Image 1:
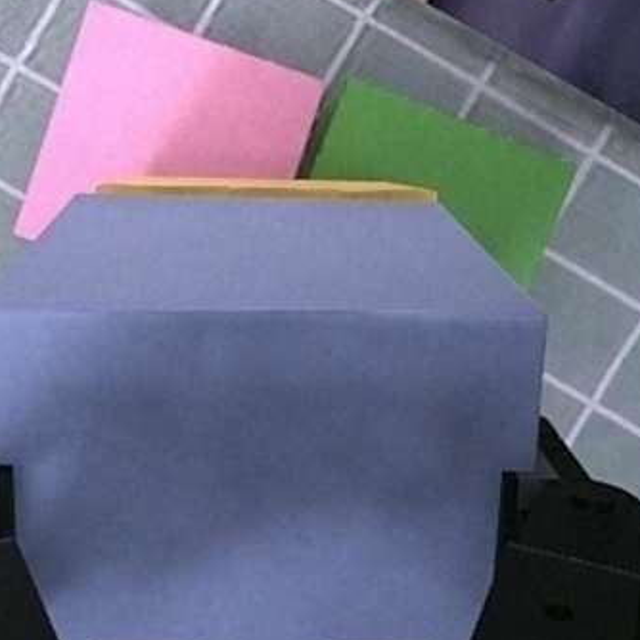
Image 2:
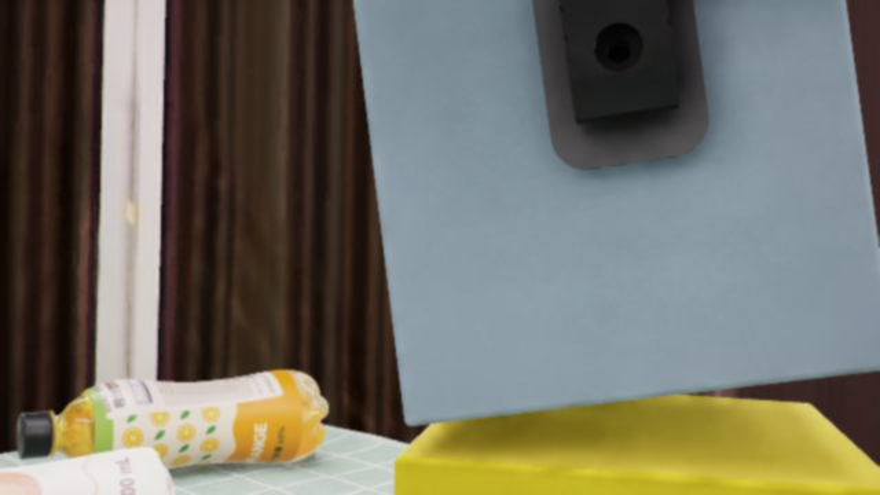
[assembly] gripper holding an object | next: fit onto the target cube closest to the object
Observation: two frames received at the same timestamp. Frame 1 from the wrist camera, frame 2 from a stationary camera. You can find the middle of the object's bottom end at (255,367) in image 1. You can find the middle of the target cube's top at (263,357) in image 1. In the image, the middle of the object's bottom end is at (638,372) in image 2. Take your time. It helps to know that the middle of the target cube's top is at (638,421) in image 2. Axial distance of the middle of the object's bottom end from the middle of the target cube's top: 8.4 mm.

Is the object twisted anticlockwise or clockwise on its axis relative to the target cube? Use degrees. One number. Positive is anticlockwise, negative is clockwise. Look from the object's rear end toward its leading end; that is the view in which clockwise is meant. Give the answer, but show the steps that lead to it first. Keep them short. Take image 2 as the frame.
Across its leading end, its midline runs from (449,392) to (844,350)
Matched to the target cube, that would run from (448,392) to (844,349)
So it's rolled about 0°
Answer: 0
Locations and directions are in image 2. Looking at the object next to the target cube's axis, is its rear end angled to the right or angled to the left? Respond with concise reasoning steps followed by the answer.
Leading end at (638,372)
30 mm back along its center line: (615,206)
If it were straight, that would be at (643,204)
The difference has a component of 28.3 px to the left
At about 5.7 px/mm, that's 28.3 / 5.7 = 5.0 mm
Its rear end leans asin(5.0 / 30) = 10° that way, so its leading end points to the right
Answer: Left
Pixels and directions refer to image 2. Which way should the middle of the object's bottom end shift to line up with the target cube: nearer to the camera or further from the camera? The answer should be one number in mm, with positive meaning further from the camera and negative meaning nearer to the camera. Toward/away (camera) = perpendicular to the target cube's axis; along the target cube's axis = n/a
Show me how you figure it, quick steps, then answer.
Leading end at (638,372), target cube at (638,421)
Gap along the axis ≈ 8.4 mm
Pushed straight on, it lands at (637,419)
Its miss has a component of 1.7 px further from the camera
Scale that way ≈ 1.03 px/mm
Offset = 1.7 / 1.03 = 1.7 mm
Answer: -1.7
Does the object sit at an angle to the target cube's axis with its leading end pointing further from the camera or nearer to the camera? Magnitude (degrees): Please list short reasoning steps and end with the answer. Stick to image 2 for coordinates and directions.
If it were straight, the object would be seen about 82° from end-on
It's seen about 82° from end-on
Its rear end leans 82 - 82 = 0°
Answer: 0°
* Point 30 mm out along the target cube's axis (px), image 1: (265,392)
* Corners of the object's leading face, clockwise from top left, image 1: (74,191), (442,199), (420,528), (82,523)
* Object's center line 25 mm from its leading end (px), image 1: (255,421)
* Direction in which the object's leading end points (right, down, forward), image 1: [-0.02, -0.23, 0.97]
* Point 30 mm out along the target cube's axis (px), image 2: (643,251)
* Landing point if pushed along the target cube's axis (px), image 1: (255,358)
